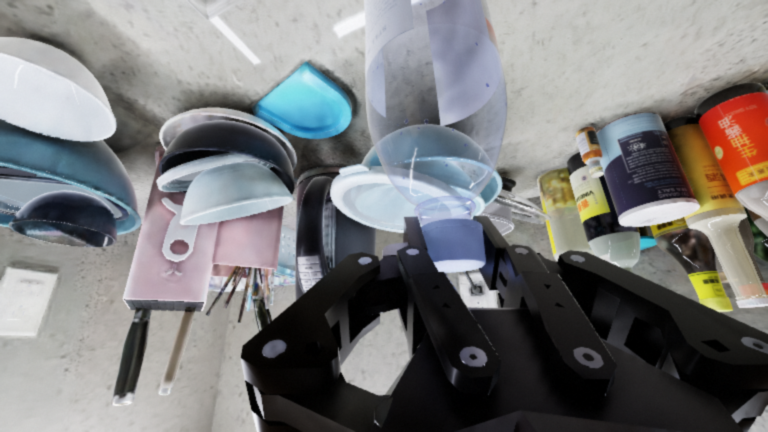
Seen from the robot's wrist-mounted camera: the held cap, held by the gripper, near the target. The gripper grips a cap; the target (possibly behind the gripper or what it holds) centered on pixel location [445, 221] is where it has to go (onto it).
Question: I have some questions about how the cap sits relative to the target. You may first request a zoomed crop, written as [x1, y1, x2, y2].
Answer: [390, 180, 500, 290]
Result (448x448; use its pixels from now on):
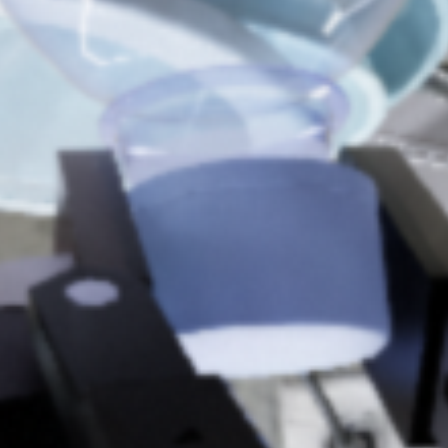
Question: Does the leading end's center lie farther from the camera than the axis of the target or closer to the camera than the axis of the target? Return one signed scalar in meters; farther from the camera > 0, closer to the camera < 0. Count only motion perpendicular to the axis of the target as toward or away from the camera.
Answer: -0.0020
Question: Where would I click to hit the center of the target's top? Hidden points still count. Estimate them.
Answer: (226, 167)
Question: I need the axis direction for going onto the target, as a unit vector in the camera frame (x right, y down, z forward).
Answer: [-0.02, -0.92, 0.38]
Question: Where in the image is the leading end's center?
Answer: (244, 199)
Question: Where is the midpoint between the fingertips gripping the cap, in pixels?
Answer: (218, 215)
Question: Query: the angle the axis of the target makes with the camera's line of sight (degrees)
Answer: 69°
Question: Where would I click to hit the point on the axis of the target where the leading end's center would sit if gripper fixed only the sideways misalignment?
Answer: (230, 206)
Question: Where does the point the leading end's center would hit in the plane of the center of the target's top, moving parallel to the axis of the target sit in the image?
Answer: (240, 160)
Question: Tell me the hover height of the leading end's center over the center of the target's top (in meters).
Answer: 0.0051 m
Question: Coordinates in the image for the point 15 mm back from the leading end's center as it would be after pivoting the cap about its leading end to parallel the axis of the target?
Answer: (258, 322)
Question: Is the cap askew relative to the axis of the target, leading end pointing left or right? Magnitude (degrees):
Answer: Right, 1°
